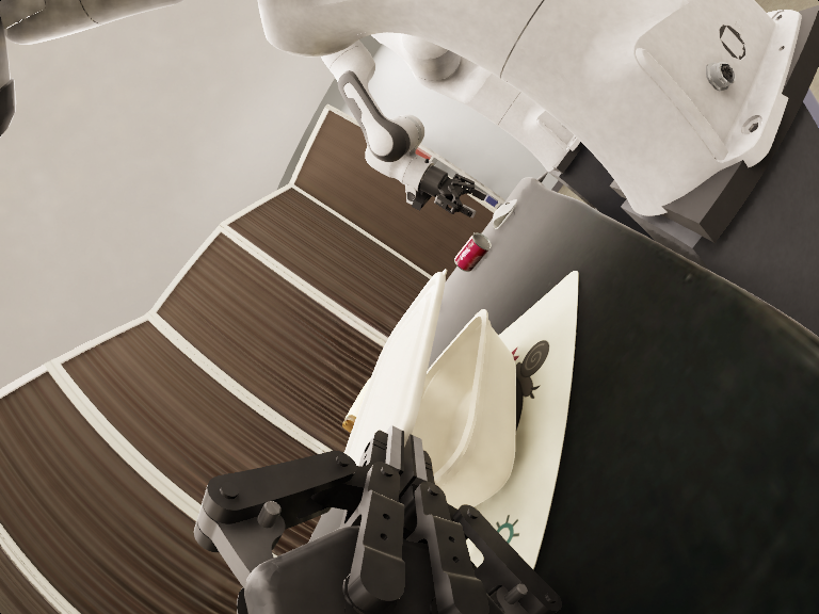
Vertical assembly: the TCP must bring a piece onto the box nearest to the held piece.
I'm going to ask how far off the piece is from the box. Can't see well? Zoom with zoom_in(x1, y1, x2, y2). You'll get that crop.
zoom_in(200, 200, 580, 580)
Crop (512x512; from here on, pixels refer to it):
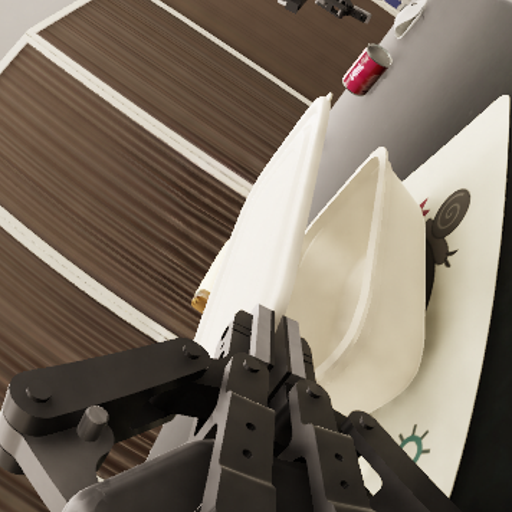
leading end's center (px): (261, 246)
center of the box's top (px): (314, 274)
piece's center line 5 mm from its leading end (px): (254, 242)
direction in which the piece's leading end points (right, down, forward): [0.86, 0.48, 0.15]
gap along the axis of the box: 34.5 mm
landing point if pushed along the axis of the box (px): (312, 278)
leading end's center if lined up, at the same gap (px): (264, 242)
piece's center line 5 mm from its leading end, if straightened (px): (254, 241)
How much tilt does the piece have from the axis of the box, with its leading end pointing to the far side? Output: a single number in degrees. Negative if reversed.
+4.9
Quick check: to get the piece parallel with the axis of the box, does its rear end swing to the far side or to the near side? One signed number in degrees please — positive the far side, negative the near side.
+4.9
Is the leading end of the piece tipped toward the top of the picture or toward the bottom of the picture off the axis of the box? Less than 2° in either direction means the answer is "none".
up
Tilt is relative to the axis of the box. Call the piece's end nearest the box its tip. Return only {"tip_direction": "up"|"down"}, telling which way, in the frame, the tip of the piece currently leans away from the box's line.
{"tip_direction": "up"}
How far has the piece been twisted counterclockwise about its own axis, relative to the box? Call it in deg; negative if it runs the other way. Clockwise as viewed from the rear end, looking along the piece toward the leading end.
-8.3
